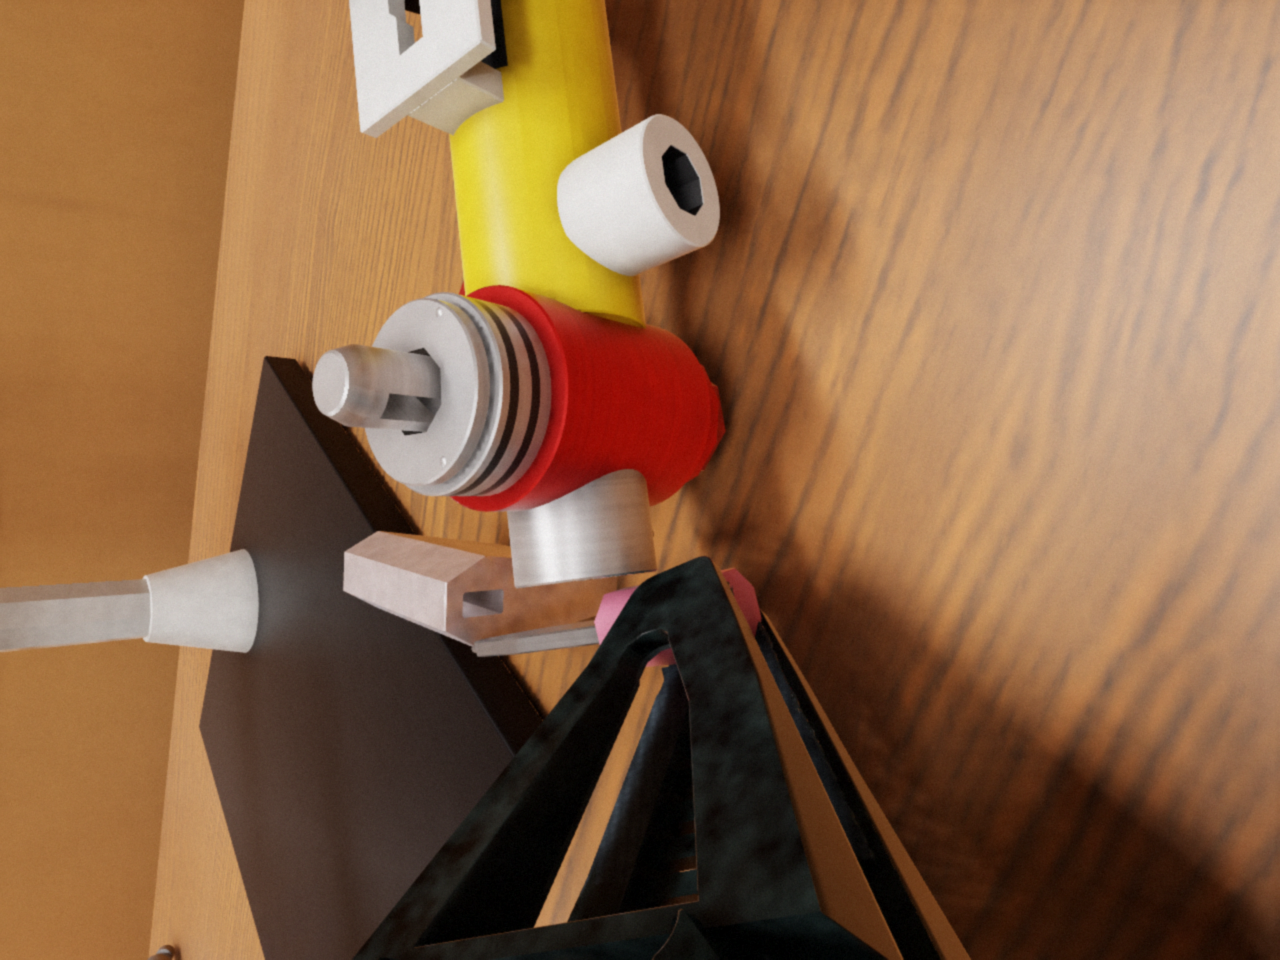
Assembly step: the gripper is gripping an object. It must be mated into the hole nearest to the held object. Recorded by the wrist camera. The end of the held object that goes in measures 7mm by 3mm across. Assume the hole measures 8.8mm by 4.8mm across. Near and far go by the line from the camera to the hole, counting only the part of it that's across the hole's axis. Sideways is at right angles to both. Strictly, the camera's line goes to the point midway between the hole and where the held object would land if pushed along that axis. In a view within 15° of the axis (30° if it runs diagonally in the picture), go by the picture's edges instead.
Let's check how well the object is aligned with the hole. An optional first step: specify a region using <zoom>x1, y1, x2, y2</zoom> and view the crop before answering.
<zoom>400, 530, 600, 730</zoom>
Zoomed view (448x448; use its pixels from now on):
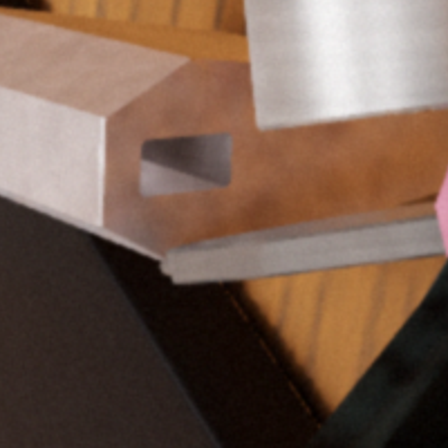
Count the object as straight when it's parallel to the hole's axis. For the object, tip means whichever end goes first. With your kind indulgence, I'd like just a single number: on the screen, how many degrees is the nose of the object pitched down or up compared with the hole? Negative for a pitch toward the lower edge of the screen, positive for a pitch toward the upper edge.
-18°
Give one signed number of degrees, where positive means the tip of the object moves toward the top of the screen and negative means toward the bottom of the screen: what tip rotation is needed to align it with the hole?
18
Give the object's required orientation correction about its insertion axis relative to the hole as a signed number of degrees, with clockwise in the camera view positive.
8°
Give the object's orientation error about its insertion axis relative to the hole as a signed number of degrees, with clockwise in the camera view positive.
-8°
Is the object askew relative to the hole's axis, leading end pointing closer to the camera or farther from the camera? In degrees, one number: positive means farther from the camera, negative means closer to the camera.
-2
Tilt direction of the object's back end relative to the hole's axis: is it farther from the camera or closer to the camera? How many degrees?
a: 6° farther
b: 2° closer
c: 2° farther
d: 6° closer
c
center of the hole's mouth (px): (186, 164)
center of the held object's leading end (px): (164, 266)
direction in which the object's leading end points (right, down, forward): [-0.75, 0.22, 0.63]
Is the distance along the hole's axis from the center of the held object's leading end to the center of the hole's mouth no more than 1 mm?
yes
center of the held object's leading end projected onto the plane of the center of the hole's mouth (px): (163, 266)
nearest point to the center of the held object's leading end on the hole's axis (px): (188, 164)
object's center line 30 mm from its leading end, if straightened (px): (370, 351)
